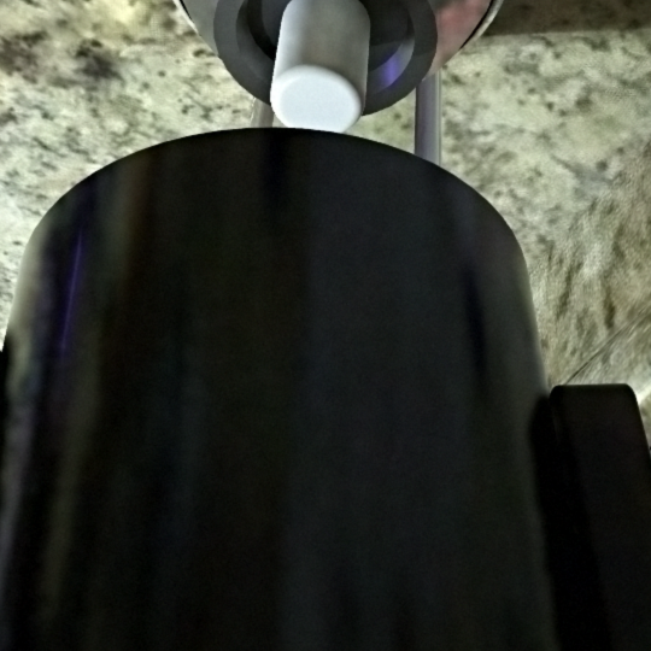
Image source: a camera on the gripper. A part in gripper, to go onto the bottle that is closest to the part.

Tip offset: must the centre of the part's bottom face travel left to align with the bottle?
No
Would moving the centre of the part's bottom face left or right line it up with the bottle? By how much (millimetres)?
1.9 mm right
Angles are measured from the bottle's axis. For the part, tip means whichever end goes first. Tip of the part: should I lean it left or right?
Right.
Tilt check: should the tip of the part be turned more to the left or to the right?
right
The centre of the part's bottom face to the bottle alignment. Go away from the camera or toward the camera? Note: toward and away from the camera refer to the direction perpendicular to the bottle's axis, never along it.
Away
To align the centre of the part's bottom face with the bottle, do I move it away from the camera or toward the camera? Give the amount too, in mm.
3.3 mm away
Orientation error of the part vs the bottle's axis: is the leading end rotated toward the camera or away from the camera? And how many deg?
1° toward
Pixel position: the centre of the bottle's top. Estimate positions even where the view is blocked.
(316, 106)
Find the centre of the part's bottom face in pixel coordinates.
(274, 306)
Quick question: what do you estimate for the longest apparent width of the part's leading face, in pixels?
511
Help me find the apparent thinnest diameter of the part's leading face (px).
317
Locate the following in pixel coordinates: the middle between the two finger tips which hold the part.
(270, 421)
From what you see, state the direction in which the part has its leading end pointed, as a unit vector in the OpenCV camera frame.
[0.00, -0.66, 0.75]
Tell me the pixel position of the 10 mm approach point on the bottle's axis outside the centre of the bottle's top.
(309, 163)
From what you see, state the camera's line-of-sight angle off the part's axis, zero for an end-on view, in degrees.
53
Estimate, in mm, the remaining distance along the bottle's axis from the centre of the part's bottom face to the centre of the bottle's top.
34.5 mm
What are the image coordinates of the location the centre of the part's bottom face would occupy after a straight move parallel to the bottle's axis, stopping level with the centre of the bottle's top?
(303, 85)
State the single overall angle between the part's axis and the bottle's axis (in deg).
6
